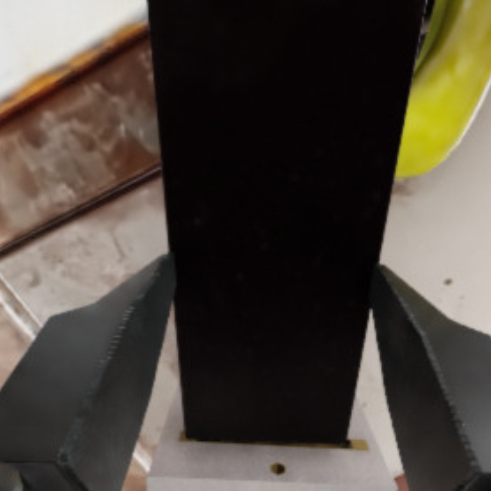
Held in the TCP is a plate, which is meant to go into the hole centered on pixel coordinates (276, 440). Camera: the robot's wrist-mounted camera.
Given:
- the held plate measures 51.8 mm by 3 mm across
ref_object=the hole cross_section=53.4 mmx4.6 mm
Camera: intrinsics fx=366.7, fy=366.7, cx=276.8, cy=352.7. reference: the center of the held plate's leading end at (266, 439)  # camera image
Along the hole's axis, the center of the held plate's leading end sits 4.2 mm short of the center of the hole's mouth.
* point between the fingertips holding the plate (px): (274, 266)
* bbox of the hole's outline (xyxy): [195, 431, 353, 449]
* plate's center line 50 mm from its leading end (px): (273, 291)
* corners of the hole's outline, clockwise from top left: (197, 431), (350, 439), (353, 449), (195, 441)
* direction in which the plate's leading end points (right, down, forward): [-0.05, 0.88, 0.47]
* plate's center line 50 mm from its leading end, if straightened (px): (284, 292)
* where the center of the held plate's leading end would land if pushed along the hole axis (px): (264, 449)

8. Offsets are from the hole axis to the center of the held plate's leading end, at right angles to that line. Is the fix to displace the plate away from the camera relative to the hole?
Yes

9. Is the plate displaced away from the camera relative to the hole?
No

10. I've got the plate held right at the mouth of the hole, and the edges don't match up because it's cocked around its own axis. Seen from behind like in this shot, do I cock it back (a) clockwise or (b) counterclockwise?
b

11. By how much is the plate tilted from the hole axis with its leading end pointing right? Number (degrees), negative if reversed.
+3.5

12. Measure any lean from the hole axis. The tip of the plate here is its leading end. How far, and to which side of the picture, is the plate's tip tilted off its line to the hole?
3.5° to the right

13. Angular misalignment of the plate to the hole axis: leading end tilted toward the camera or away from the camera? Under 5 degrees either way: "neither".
neither
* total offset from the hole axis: 6 mm
